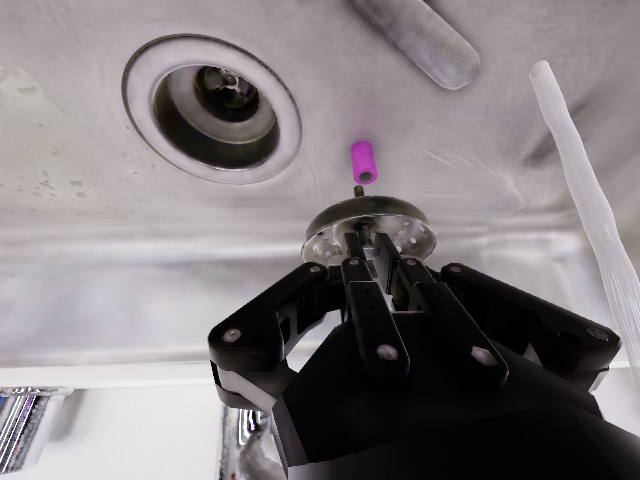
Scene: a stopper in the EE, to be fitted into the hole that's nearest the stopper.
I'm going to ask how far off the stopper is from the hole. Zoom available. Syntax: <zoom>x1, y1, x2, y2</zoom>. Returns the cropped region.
<zoom>300, 150, 400, 250</zoom>
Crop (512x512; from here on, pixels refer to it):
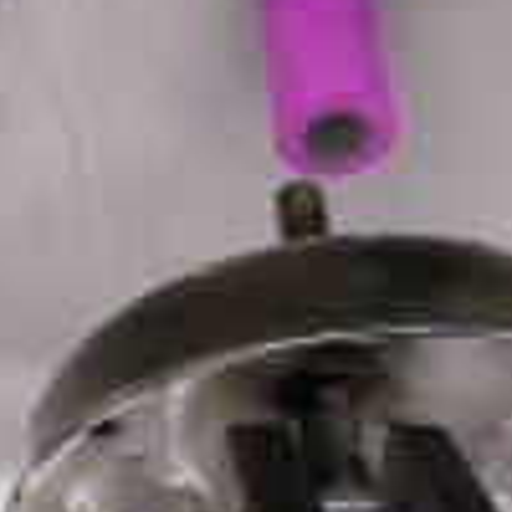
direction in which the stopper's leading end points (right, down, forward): [-0.03, -0.86, 0.51]

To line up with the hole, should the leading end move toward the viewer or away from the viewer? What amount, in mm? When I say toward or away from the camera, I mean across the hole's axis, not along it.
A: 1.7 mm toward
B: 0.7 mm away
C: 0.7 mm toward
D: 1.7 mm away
D

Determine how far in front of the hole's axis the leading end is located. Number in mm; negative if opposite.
1.7
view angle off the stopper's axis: 49.1°
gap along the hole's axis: 10.0 mm
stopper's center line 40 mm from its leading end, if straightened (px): (334, 446)

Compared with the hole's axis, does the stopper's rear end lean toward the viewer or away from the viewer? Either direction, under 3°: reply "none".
none

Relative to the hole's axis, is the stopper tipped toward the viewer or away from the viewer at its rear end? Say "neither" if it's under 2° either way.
neither
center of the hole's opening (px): (336, 136)

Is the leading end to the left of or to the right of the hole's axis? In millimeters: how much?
left, 6.2 mm
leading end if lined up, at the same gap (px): (345, 191)
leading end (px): (298, 191)
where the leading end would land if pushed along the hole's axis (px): (291, 136)
